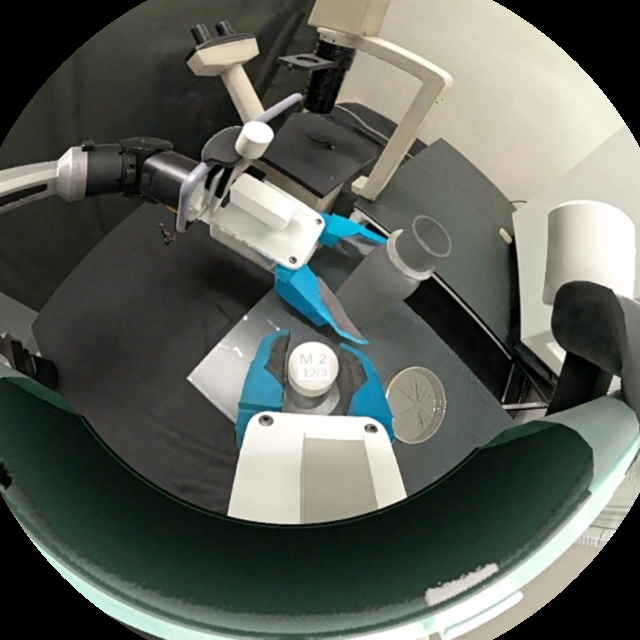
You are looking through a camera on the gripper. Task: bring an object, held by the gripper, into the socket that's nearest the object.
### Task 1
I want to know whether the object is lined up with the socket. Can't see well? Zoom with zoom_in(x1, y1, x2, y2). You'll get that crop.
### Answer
zoom_in(240, 300, 360, 420)
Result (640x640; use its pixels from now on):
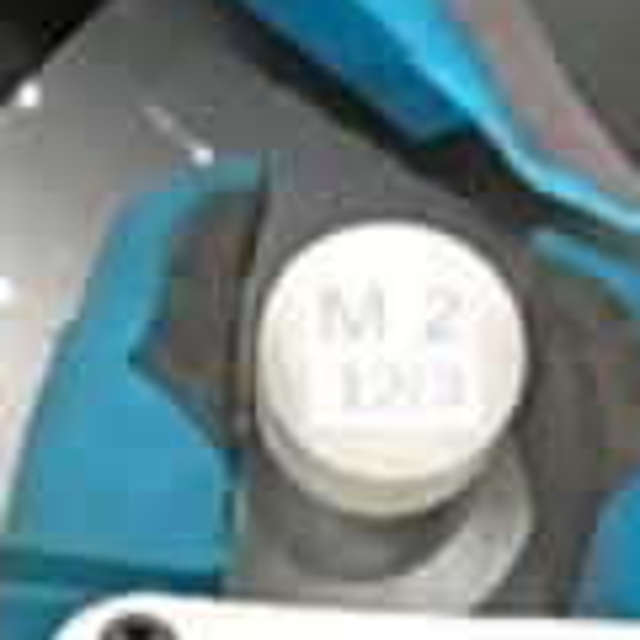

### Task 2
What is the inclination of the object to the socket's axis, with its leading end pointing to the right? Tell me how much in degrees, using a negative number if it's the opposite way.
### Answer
9

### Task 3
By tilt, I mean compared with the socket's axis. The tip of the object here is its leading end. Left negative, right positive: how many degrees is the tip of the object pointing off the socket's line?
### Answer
9°

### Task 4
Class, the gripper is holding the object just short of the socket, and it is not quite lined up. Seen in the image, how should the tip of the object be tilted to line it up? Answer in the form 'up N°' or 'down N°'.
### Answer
up 10°

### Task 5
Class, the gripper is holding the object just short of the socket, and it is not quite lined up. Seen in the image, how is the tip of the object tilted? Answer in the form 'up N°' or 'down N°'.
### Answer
down 10°

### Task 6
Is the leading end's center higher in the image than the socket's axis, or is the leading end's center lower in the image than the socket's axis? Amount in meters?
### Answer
Higher, 0.011 m
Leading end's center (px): (381, 391)
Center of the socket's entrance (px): (360, 461)
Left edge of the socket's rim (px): (238, 459)
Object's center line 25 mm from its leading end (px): (391, 350)
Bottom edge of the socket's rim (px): (360, 583)
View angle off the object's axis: 15 degrees
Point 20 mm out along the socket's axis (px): (386, 459)
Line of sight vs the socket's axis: 12 degrees
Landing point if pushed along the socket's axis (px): (356, 399)
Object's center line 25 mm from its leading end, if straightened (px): (419, 379)
